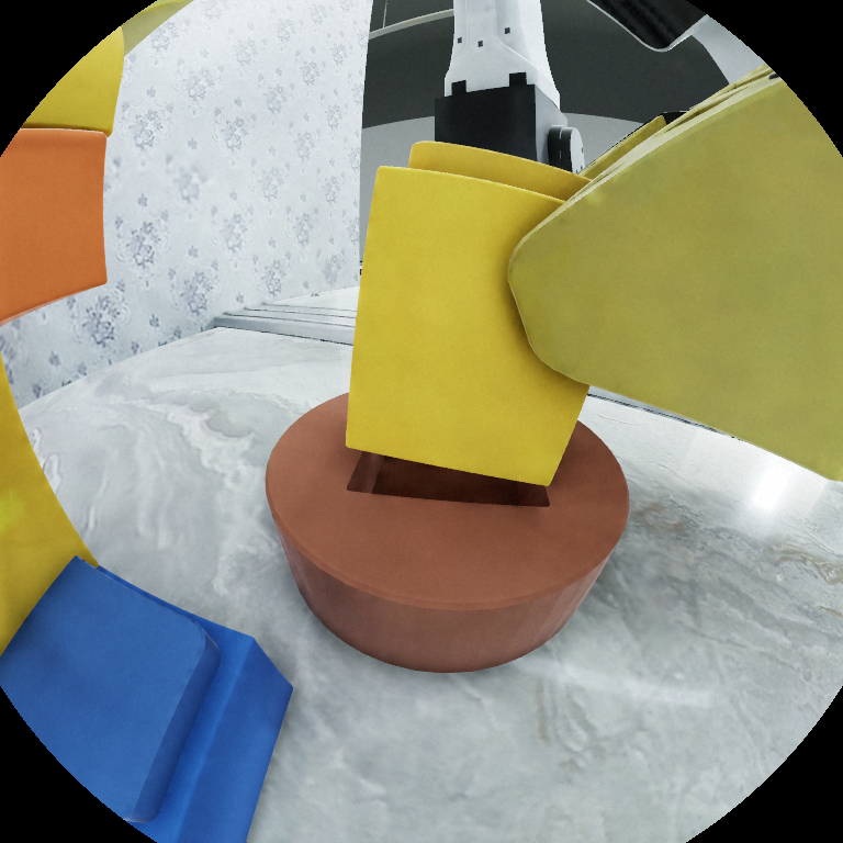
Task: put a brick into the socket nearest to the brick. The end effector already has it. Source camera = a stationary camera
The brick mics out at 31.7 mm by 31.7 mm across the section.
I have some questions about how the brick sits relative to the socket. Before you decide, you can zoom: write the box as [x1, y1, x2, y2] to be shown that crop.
[210, 120, 720, 630]
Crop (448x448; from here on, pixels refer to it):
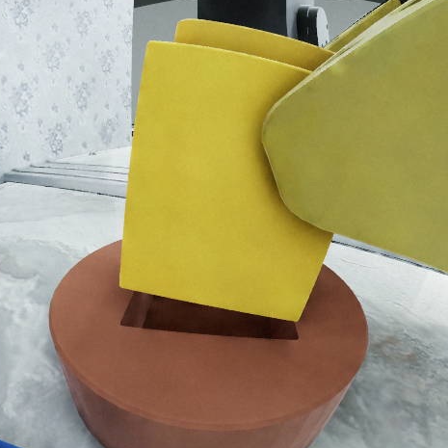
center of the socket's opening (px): [212, 285]
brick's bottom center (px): [213, 263]
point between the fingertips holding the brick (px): [254, 159]
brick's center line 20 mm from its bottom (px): [234, 170]
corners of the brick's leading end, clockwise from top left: [155, 223], [273, 247], [298, 322], [118, 287]
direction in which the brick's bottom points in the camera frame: [-0.16, 0.86, 0.48]
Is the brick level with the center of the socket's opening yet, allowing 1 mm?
no
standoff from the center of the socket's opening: 5.6 mm
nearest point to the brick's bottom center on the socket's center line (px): [214, 263]
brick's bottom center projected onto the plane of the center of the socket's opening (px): [211, 285]
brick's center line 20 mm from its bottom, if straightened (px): [220, 168]
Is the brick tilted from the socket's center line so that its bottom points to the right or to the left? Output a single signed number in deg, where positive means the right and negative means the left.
-7
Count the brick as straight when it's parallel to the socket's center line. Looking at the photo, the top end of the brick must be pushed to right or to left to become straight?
left
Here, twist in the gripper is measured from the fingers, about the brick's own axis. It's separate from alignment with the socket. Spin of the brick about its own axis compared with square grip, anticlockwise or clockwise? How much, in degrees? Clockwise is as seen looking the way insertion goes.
1 degree anticlockwise
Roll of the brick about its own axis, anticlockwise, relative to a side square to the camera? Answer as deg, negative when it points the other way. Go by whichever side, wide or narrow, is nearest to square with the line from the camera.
+4
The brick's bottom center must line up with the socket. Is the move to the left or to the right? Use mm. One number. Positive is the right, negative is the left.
+0.2
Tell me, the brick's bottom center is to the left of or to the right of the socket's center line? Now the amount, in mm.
0.2 mm left
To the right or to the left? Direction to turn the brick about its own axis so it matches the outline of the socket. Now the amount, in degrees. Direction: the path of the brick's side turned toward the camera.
0 degrees
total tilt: 8 degrees
